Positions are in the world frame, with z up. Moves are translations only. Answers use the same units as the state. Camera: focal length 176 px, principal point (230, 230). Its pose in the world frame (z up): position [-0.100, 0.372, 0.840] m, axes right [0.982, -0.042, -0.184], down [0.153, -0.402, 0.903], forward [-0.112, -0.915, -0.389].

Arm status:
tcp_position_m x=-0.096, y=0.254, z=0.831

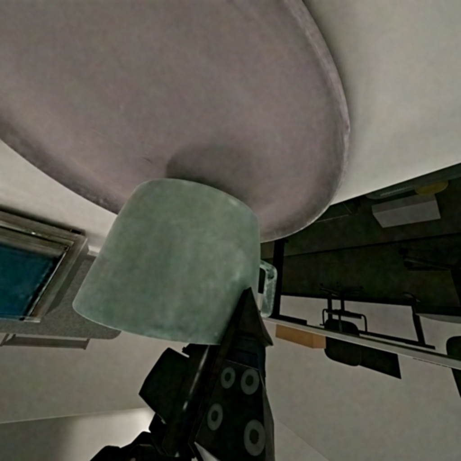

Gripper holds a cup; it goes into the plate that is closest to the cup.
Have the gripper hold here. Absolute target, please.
x=-0.096, y=0.254, z=0.831
